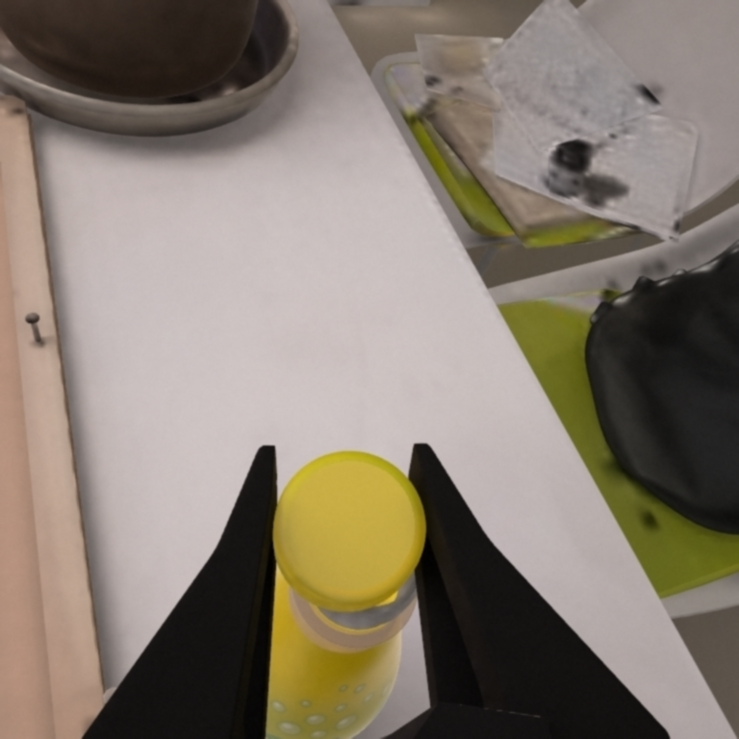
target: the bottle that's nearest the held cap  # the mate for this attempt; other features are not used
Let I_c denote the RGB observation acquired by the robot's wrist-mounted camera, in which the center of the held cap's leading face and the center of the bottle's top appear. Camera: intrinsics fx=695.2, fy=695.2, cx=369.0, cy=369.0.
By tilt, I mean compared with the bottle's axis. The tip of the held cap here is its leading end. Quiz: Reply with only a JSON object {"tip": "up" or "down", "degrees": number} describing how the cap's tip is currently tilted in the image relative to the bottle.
{"tip": "up", "degrees": 14}
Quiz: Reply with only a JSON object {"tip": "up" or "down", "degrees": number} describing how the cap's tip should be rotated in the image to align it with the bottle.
{"tip": "down", "degrees": 14}
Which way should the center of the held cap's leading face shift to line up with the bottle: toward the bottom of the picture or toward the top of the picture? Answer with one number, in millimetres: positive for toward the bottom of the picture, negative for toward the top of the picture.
0.3
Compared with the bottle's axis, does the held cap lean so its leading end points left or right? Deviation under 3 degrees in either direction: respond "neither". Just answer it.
Right
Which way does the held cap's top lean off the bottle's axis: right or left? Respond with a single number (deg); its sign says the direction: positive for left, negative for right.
8
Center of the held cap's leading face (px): (345, 535)
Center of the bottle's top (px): (370, 558)
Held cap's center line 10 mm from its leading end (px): (348, 529)
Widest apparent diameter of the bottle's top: 112 px
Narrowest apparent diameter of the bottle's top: 102 px
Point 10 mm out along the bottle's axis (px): (381, 543)
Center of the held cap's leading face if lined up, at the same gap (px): (383, 540)
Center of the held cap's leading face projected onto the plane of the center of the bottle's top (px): (335, 554)
